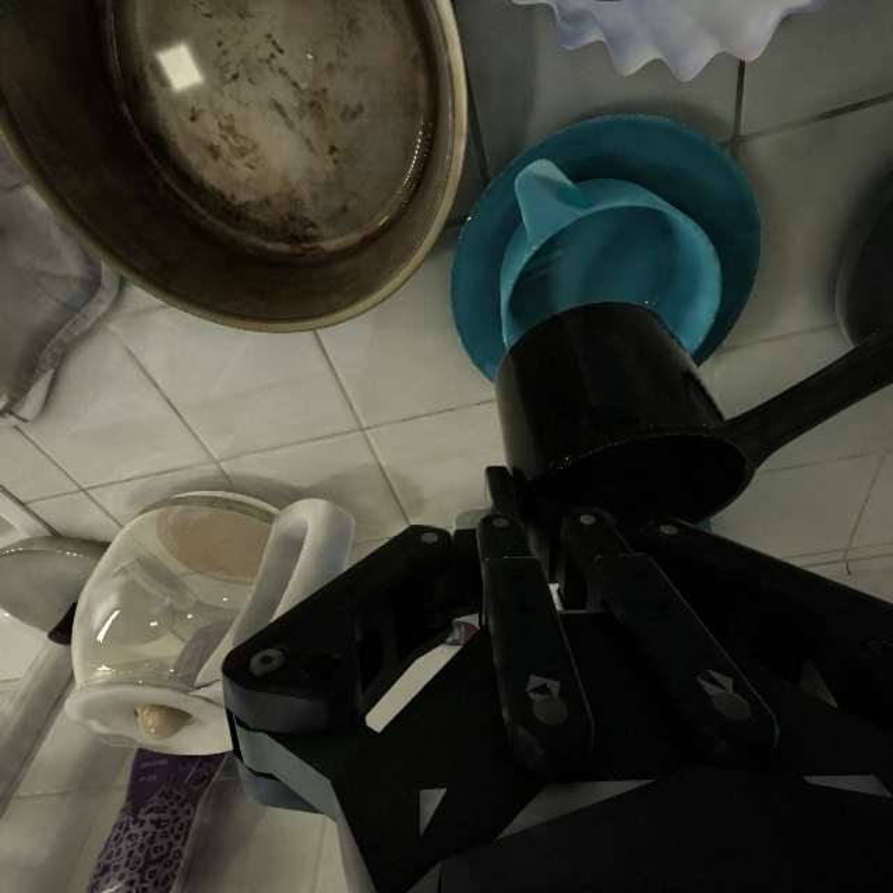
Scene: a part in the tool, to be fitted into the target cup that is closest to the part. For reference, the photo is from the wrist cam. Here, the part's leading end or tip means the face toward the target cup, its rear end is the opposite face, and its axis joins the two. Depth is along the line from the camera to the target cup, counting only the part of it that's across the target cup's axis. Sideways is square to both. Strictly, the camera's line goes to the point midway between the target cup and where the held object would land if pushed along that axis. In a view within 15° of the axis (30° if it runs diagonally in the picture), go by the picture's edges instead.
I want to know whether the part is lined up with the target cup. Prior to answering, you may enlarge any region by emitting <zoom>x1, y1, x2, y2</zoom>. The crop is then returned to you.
<zoom>343, 20, 893, 570</zoom>
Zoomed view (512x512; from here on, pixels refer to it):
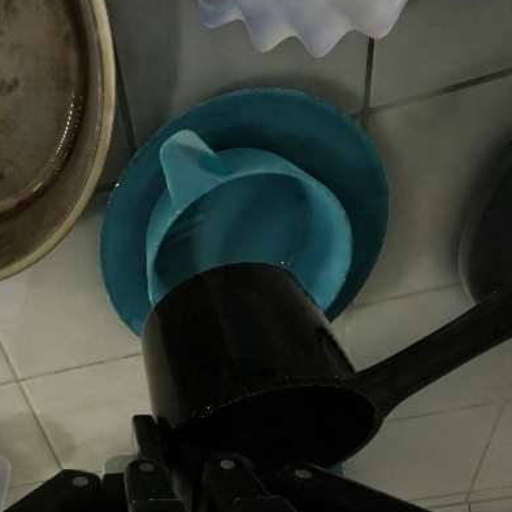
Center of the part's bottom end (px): (221, 325)
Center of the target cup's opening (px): (247, 275)
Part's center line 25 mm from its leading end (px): (238, 370)
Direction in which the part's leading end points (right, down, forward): [-0.10, -0.80, 0.59]
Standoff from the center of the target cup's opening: 36 mm
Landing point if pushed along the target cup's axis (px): (207, 285)
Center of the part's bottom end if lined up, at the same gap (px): (267, 315)

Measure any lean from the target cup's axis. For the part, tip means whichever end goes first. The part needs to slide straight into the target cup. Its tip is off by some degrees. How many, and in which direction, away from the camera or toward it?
14 degrees, toward the camera.

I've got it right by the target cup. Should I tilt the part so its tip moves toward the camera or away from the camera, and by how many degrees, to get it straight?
Tip away from the camera, 14°

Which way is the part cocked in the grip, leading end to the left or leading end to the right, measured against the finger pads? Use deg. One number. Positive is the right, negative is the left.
-3
